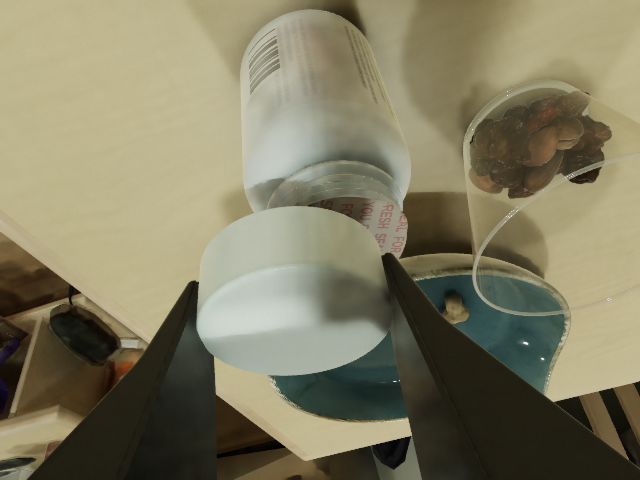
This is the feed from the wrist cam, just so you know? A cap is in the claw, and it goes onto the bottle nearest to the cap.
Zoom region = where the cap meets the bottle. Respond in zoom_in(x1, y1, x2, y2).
zoom_in(80, 10, 460, 390)
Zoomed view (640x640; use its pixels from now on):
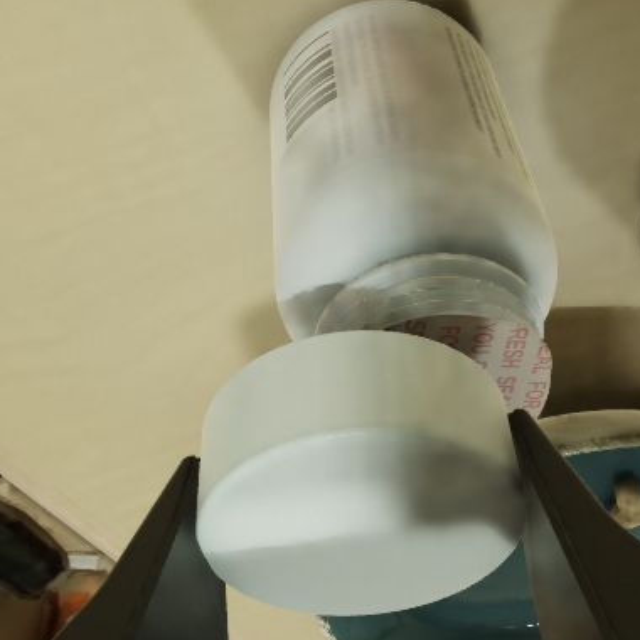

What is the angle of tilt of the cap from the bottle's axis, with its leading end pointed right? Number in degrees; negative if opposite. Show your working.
Leading end at x=357, y=438
10 mm back along its center line: x=361, y=494
If it were straight, that would be at x=363, y=495
The difference has a component of 1.5 px left
At about 7.23 px/mm, that's 1.5 / 7.23 = 0.2 mm
Its back end leans asin(0.2 / 10) = 1° that way, so its leading end points right
Final answer: +1

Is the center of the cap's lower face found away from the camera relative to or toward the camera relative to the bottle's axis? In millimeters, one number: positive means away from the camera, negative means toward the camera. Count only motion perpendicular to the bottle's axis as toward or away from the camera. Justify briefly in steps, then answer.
Leading end at x=357, y=438, bottle at x=441, y=401
Gap along the axis ≈ 9.4 mm
Pushed straight on, it lands at x=352, y=390
Its miss has a component of 23.5 px toward the camera
Scale that way ≈ 4.12 px/mm
Offset = 23.5 / 4.12 = 5.7 mm
Final answer: -5.7

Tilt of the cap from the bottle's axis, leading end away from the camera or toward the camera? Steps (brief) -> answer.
Leading end at x=357, y=438
10 mm back along its center line: x=361, y=494
If it were straight, that would be at x=363, y=495
The difference has a component of 1.2 px toward the camera
At about 4.05 px/mm, that's 1.2 / 4.05 = 0.3 mm
Its back end leans asin(0.3 / 10) = 2° that way, so its leading end points away from the camera
Final answer: Away
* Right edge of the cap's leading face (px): x=507, y=418
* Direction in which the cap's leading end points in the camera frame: [-0.10, -0.73, 0.67]
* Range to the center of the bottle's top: 13.4 cm
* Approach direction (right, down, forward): [-0.12, -0.75, 0.65]
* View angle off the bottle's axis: 51°
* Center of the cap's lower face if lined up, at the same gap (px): x=450, y=448
